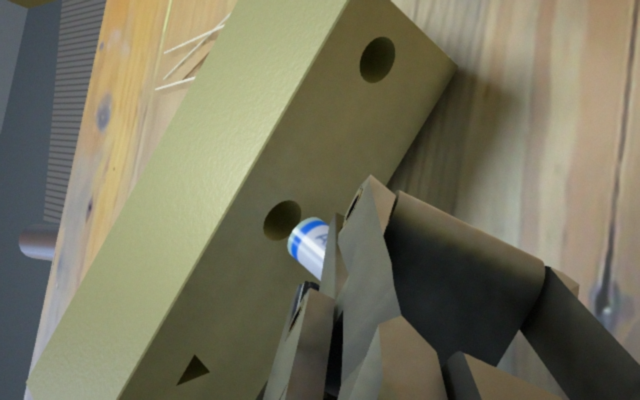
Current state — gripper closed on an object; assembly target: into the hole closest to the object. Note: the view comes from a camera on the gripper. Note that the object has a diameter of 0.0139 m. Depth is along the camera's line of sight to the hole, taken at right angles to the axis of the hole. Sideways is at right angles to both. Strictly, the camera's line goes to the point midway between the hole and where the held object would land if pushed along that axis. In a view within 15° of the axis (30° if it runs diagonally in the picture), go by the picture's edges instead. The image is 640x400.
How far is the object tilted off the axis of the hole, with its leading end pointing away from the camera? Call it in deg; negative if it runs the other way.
-0.7
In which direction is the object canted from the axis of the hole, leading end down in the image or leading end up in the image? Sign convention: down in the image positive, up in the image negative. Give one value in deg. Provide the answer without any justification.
-0.1
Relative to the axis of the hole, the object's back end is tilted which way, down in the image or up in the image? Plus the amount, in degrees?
down, 0.1°
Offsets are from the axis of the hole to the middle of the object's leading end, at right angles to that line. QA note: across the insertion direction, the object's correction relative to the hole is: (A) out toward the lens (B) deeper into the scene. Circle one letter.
B
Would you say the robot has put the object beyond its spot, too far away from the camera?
No
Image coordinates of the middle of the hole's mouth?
(282, 220)
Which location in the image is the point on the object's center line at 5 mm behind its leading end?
(315, 245)
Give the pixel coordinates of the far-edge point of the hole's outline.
(294, 230)
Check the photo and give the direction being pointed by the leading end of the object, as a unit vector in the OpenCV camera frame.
[-0.61, -0.46, 0.65]
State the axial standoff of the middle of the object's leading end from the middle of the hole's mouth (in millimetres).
14.3 mm
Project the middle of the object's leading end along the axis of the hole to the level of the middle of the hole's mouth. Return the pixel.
(278, 214)
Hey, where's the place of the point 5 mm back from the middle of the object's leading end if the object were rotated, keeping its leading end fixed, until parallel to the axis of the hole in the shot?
(315, 244)
